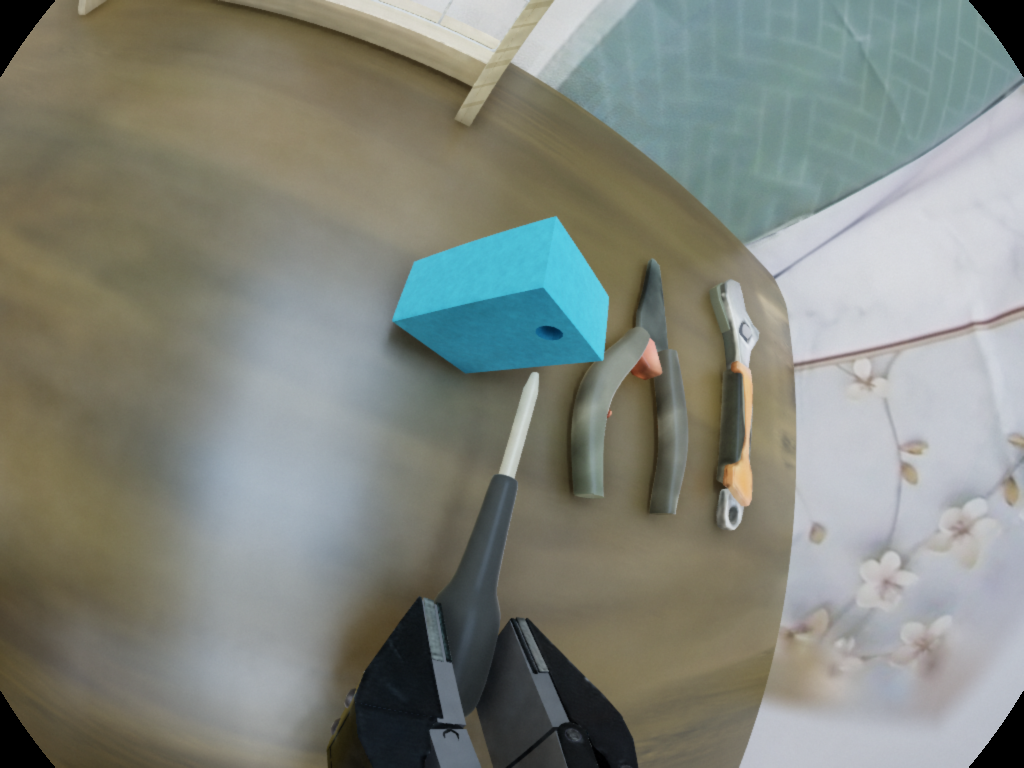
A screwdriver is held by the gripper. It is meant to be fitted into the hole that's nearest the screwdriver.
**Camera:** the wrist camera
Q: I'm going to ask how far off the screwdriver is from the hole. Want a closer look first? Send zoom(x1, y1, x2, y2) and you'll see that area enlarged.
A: zoom(450, 300, 660, 510)
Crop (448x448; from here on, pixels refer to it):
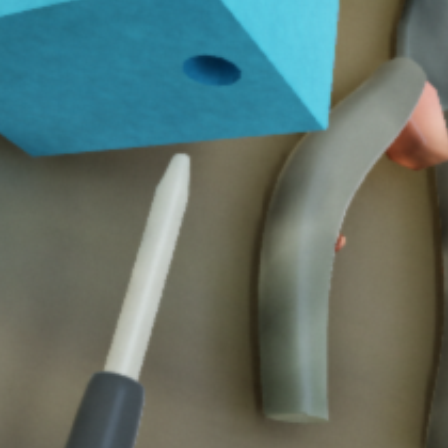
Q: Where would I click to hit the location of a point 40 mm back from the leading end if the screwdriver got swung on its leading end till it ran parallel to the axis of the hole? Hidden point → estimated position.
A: (132, 424)
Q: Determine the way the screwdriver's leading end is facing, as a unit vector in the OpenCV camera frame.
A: [0.27, -0.88, 0.39]
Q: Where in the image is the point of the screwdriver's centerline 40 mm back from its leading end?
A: (108, 417)
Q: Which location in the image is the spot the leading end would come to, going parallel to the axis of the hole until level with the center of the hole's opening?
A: (197, 76)
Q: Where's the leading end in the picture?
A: (182, 157)
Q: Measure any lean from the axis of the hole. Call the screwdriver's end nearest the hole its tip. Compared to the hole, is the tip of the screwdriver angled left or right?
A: Right.
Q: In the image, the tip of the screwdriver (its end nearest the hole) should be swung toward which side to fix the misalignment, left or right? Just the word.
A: left
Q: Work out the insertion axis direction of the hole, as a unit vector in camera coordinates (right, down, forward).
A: [0.19, -0.91, 0.37]
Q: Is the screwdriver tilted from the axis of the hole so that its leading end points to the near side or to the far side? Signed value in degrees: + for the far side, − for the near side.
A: 1
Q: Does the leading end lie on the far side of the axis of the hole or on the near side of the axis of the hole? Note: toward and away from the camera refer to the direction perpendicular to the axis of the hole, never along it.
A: Far side
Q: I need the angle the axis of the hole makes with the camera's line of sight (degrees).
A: 60 deg
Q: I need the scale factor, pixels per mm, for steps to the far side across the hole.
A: 3.2
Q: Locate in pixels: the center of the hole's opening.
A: (211, 71)
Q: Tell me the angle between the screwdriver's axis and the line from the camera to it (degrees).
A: 65 deg
